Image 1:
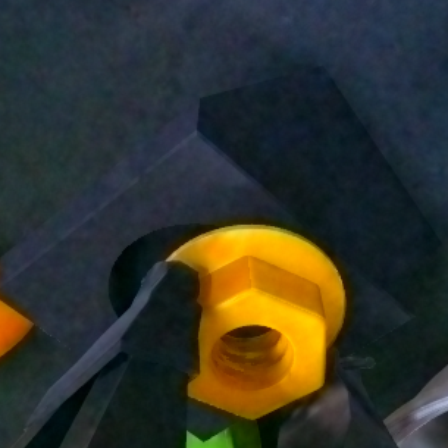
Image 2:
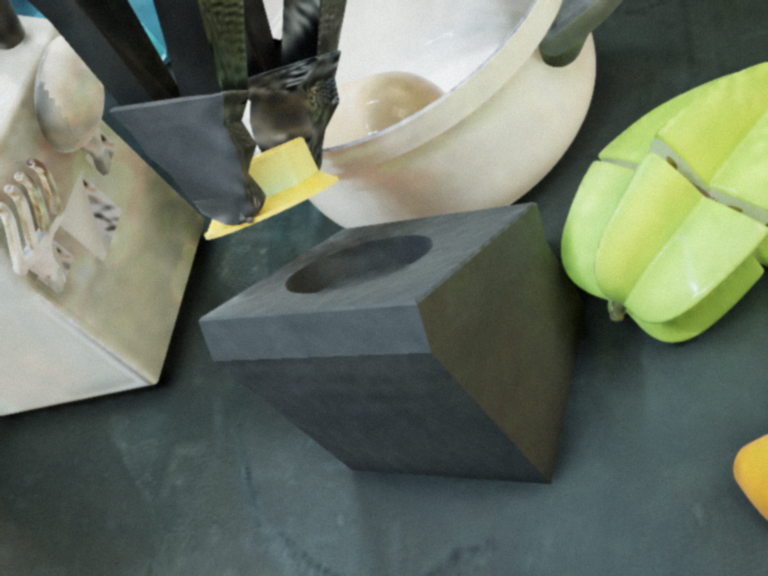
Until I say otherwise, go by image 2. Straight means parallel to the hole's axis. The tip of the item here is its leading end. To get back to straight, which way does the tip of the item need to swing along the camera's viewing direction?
Away from the camera

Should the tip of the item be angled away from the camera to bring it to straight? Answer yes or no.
yes

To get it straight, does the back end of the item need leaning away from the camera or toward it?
Toward the camera

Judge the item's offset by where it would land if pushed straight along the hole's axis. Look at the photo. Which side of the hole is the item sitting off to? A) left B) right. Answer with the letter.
A

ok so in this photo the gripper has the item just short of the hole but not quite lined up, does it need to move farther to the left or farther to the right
farther to the right

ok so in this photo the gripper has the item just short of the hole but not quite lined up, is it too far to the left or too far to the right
too far to the left

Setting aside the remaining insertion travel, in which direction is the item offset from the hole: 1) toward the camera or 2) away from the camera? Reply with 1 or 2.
2

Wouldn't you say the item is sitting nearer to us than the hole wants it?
No

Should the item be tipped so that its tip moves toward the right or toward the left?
Its tip should move toward the left.

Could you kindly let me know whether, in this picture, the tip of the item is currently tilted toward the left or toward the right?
The tip is tilted toward the right.
